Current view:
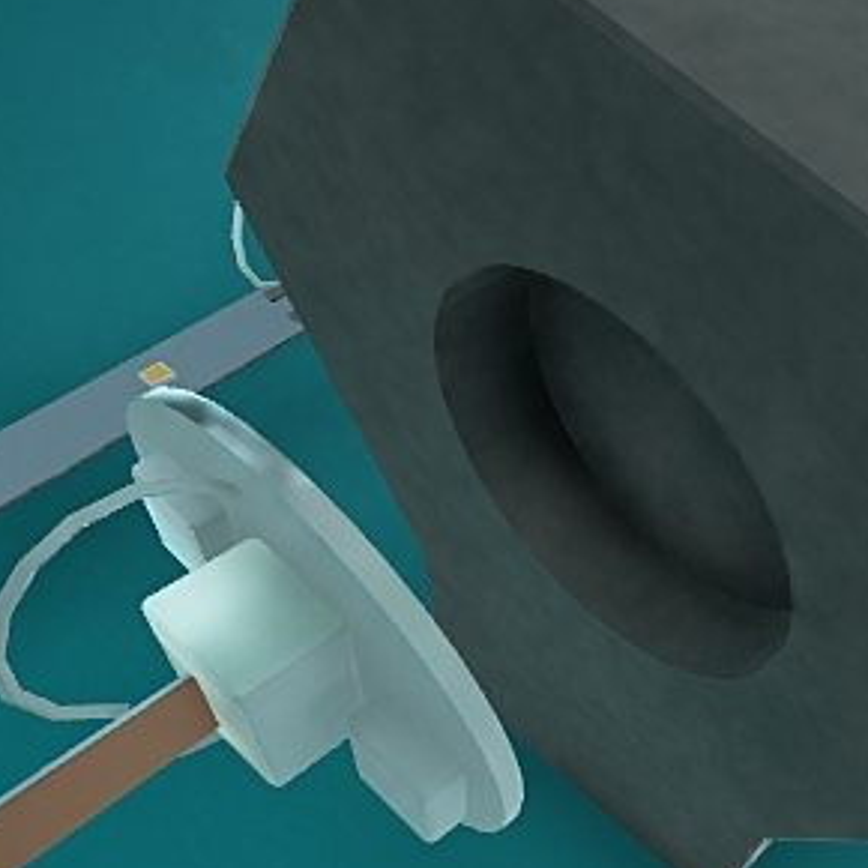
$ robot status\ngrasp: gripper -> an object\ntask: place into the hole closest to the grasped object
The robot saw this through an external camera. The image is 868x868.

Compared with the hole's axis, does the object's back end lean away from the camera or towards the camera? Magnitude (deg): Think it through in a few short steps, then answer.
If it were straight, the object would be seen about 75° from end-on
It's seen about 78° from end-on
Its back end leans 78 - 75 = 3° away from the camera, so its leading end points towards the camera
Answer: 3 degrees away
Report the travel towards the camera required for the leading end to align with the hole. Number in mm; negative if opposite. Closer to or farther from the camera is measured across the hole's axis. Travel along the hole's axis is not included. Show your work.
Leading end at [343, 618], hole at [606, 493]
Gap along the axis ≈ 24.0 mm
Pushed straight in, it lands at [566, 465]
Its miss has a component of 14.3 px away from the camera
Scale that way ≈ 5.03 px/mm
Offset = 14.3 / 5.03 = 2.8 mm
Answer: 2.8
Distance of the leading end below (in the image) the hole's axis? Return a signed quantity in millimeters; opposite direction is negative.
-4.0
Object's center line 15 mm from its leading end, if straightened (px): [166, 739]
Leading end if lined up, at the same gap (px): [386, 652]
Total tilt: 3 degrees
